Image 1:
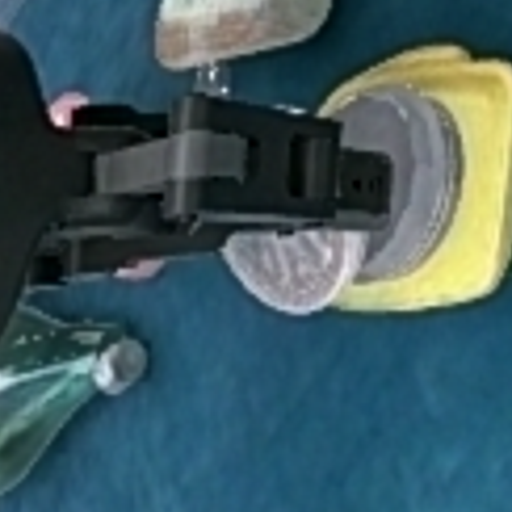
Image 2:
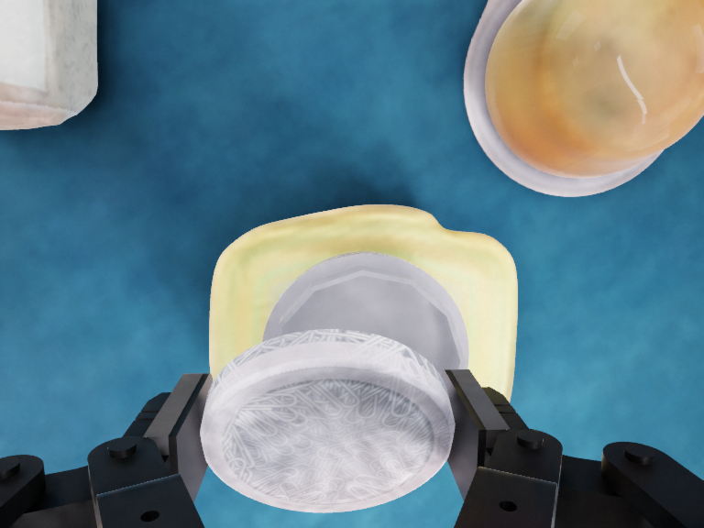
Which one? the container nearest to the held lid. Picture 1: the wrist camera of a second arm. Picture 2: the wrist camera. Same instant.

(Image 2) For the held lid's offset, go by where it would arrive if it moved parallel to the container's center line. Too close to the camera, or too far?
Too far.
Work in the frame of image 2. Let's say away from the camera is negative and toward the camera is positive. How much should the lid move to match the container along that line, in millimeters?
+6.3 mm
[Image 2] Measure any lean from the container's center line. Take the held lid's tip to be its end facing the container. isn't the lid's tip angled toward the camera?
yes
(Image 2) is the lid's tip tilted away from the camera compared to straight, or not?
no
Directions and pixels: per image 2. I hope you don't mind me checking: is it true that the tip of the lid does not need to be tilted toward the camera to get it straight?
Yes
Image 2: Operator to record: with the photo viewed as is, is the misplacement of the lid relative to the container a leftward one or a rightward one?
Leftward
